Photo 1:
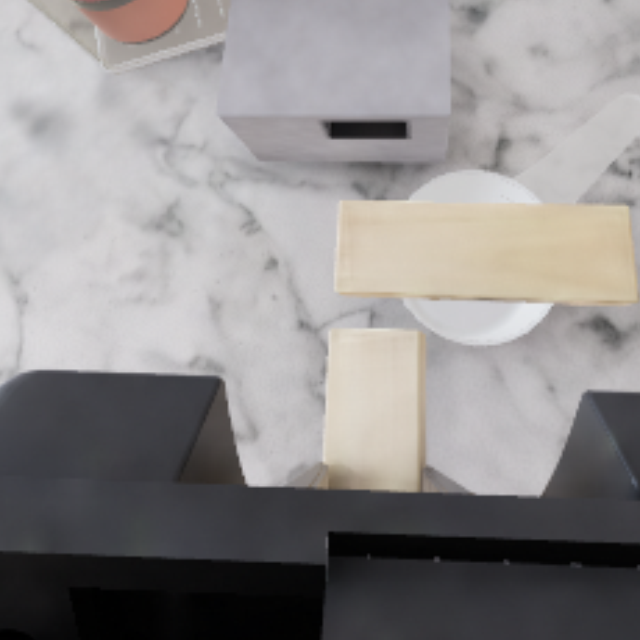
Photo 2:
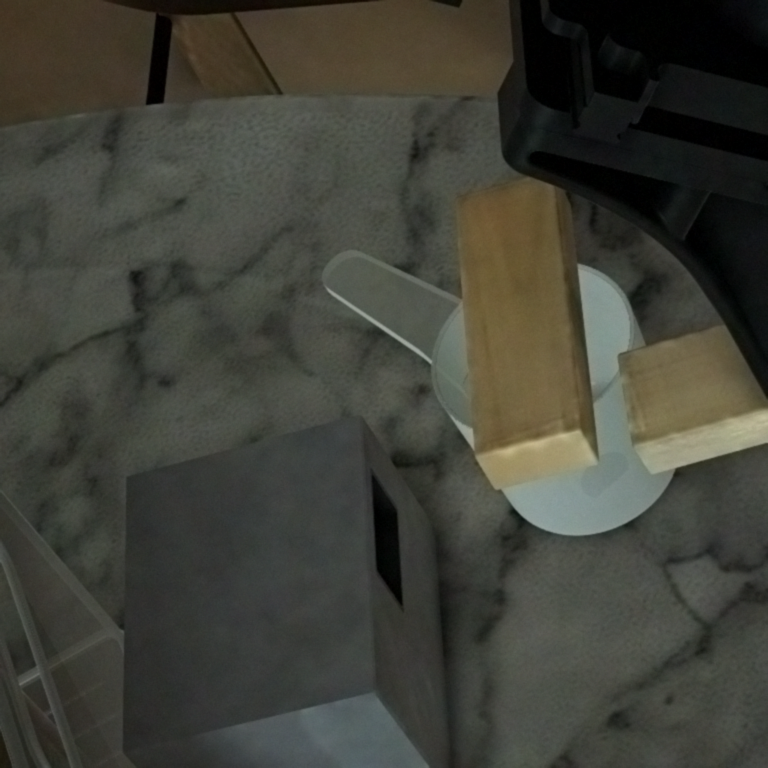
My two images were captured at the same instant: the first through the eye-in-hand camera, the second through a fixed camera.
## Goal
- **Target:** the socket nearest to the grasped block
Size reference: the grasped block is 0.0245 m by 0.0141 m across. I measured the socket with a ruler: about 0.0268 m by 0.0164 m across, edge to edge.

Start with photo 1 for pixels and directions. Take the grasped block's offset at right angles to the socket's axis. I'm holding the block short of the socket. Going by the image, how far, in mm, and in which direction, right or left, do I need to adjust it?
5.7 mm, left

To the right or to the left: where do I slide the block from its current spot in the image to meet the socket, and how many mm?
To the left, 5.7 mm

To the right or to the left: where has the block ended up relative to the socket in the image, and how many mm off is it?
To the right, 5.7 mm

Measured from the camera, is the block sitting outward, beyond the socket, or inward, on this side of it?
Inward

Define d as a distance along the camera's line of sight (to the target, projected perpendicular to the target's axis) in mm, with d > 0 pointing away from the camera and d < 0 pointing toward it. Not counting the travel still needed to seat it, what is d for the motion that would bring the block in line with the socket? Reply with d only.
13.7
